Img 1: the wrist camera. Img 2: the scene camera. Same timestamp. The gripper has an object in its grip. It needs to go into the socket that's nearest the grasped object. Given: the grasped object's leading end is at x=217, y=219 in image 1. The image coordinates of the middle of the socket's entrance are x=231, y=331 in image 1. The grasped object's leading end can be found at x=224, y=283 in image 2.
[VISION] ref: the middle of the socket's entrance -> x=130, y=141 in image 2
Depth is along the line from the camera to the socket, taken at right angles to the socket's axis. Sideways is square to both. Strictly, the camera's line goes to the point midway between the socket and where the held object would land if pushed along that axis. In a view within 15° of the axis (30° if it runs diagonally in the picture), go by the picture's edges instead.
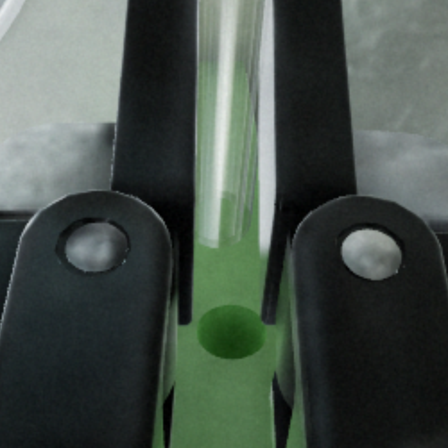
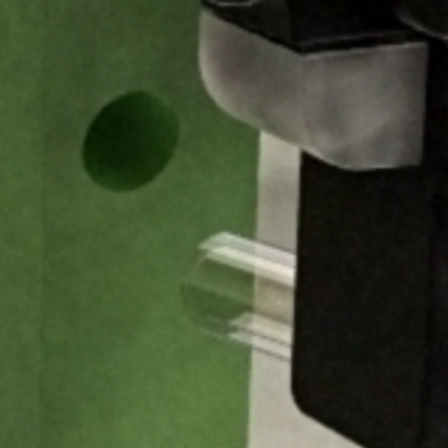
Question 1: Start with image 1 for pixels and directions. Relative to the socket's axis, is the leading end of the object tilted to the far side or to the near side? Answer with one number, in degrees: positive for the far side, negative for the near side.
15.4
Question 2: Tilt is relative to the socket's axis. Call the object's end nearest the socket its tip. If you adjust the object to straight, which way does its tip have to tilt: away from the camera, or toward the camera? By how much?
Toward the camera, 15.4 degrees
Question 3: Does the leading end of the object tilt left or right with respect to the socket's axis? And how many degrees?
0.9° left
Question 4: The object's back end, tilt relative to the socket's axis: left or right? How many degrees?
0.9° right
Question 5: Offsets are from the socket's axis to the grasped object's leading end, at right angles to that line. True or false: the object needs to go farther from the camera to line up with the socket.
False
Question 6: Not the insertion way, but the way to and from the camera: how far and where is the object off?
8 mm too far from the camera
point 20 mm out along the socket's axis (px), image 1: x=236, y=235
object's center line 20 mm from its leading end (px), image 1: x=222, y=139
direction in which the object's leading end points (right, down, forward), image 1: [-0.04, 0.56, 0.83]
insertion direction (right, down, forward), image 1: [-0.04, 0.76, 0.65]
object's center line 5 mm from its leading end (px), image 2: x=251, y=293
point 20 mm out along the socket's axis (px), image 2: x=236, y=229
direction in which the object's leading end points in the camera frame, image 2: [-0.49, -0.22, 0.84]
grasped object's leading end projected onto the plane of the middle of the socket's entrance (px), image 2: x=146, y=216
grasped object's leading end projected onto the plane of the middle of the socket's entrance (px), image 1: x=214, y=289
